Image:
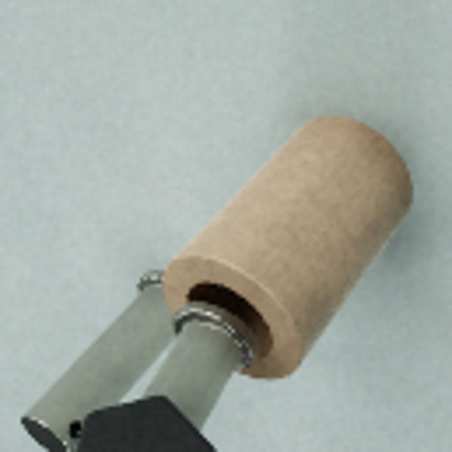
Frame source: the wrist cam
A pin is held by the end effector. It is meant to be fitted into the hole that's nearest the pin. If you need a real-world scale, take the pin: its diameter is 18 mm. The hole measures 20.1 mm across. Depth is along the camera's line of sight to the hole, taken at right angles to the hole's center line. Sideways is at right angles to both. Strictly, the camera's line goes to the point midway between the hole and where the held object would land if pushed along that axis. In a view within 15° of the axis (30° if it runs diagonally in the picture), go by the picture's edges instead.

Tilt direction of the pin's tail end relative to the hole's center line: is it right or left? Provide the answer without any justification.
Right
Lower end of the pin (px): x=219, y=331
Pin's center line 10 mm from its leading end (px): x=196, y=370
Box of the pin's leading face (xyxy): [178, 300, 260, 360]
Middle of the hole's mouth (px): x=229, y=321
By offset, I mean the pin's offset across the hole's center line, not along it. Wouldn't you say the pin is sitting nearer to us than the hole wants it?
No
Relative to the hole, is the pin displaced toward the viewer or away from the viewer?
Away from the viewer
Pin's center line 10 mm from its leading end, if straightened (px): x=190, y=366
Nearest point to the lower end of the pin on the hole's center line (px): x=225, y=326
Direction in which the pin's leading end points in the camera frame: [0.40, -0.76, 0.51]
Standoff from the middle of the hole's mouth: 0.0014 m
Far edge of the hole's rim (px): x=212, y=341
